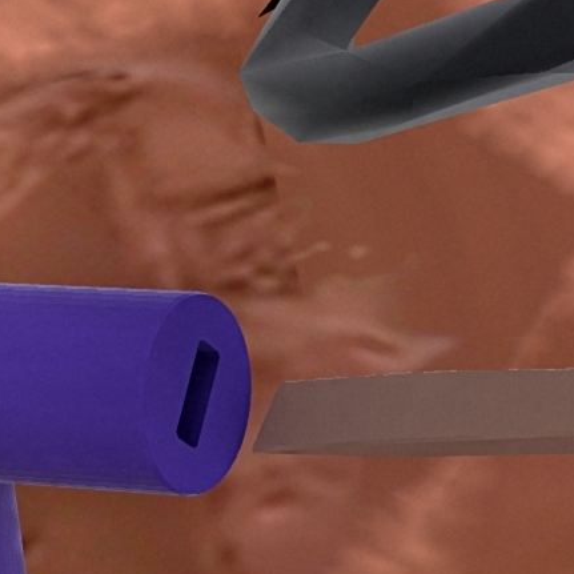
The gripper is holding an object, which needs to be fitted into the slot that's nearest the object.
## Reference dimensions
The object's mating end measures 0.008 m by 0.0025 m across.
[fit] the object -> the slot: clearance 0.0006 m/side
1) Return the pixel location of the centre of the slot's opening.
(198, 394)
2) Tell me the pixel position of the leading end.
(267, 417)
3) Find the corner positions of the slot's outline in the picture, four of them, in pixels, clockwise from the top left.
(200, 337), (220, 353), (196, 450), (175, 435)
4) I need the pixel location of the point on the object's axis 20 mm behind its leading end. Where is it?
(459, 413)
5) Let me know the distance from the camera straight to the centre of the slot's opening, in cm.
44.3 cm
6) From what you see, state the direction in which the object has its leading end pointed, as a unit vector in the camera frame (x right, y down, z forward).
[-0.76, 0.03, 0.65]
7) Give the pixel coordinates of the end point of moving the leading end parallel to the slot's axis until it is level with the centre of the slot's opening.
(242, 415)
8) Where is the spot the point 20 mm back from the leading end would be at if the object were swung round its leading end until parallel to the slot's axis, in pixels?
(465, 429)
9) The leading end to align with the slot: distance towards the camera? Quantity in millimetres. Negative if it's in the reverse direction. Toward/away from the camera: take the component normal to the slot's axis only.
7.6
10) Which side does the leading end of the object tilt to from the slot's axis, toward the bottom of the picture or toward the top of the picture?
Down
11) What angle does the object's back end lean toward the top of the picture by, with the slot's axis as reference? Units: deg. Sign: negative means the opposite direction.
4
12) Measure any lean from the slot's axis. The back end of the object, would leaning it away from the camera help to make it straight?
Yes
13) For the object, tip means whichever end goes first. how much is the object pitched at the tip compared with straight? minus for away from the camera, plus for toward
-3°
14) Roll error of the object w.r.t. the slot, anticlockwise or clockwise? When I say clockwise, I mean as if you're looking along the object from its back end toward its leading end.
Clockwise
